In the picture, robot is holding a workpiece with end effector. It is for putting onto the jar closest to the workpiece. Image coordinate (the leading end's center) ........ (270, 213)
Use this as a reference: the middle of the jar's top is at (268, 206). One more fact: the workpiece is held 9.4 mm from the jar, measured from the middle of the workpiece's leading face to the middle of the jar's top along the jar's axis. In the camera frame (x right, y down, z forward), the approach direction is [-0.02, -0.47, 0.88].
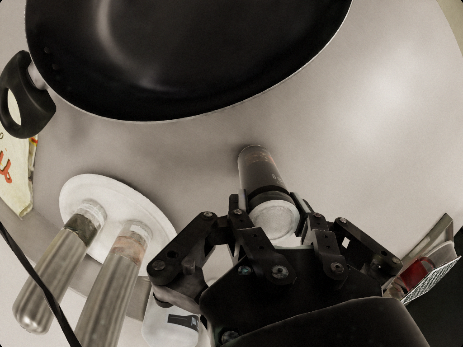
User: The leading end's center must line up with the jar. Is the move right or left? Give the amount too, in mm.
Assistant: Right, 0.1 mm
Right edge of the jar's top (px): (292, 199)
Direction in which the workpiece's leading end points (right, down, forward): [-0.01, -0.41, 0.91]
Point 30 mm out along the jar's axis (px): (275, 232)
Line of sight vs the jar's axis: 39.4°
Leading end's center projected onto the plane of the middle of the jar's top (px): (268, 206)
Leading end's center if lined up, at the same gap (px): (270, 213)
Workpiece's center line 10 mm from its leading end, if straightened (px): (272, 222)
